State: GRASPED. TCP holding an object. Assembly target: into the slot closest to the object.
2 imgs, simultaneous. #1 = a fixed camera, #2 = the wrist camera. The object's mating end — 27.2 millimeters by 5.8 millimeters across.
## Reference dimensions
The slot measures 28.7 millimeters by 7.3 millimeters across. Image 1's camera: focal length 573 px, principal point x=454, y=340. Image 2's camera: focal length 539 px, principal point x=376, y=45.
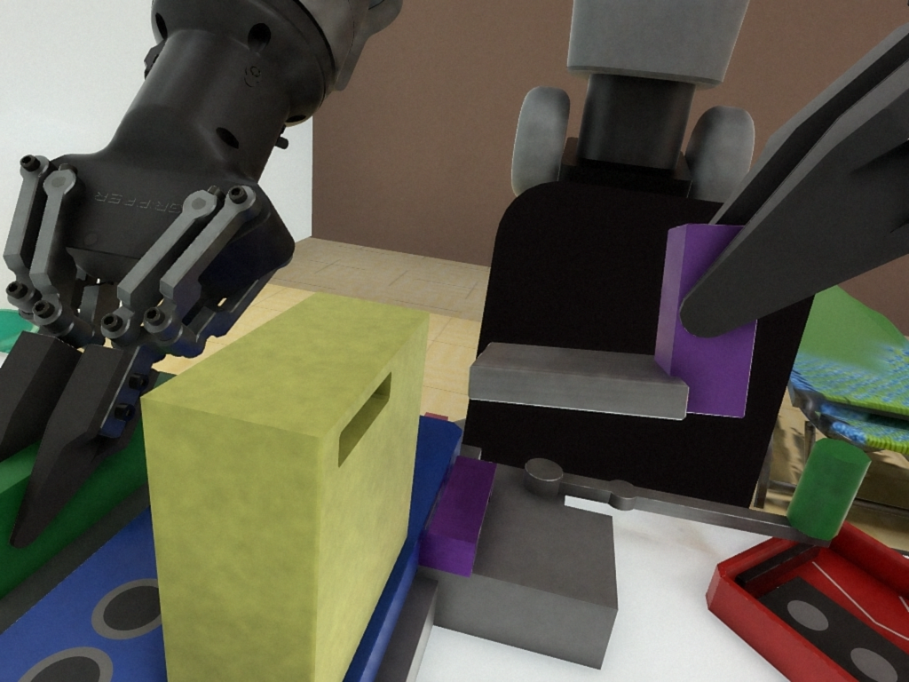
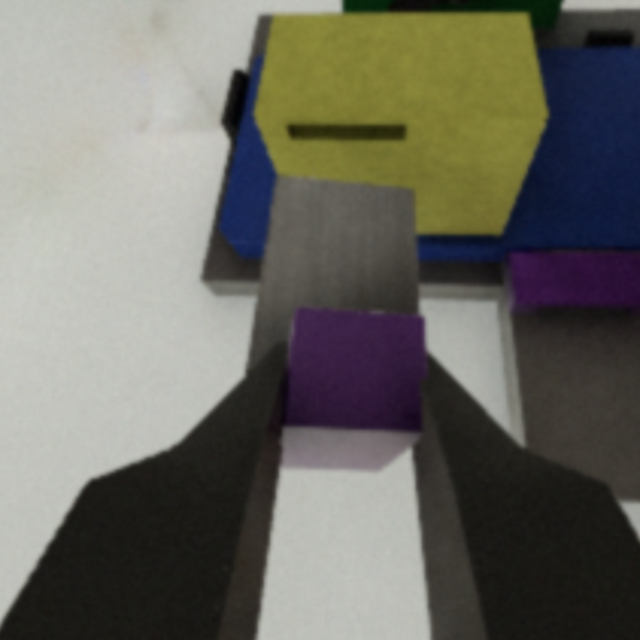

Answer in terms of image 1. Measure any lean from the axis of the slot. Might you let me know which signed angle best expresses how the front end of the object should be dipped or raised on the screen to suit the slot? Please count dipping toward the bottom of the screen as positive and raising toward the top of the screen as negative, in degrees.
-6°

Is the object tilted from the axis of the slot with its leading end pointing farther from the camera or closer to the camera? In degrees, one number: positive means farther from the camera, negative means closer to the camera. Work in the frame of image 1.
+1
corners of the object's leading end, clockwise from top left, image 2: x=276, y=172, x=414, y=186, x=408, y=201, x=275, y=188

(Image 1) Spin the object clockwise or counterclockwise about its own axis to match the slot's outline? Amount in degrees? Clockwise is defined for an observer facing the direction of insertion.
counterclockwise, 12°

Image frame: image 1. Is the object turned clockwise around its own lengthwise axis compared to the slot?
yes
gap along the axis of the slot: 20.3 mm
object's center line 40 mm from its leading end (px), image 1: x=707, y=387

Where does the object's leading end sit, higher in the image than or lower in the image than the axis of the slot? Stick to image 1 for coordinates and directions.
higher

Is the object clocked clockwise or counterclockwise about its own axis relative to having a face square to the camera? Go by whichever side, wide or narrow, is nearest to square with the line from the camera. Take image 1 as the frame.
counterclockwise
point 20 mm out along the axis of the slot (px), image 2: x=340, y=212
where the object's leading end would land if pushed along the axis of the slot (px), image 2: x=350, y=101
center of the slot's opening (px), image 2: x=346, y=132
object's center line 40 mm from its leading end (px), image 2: x=331, y=432
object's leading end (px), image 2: x=344, y=187
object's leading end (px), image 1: x=479, y=367

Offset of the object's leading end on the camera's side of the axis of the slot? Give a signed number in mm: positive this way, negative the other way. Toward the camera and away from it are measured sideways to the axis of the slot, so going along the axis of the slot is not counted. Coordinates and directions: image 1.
+4.5
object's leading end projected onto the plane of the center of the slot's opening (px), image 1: x=375, y=346

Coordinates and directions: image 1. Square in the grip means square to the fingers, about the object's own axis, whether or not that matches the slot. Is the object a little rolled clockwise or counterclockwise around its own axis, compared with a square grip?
clockwise
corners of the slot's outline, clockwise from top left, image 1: x=392, y=369, x=389, y=399, x=337, y=470, x=339, y=434
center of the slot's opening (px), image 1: x=367, y=414
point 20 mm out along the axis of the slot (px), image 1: x=466, y=436
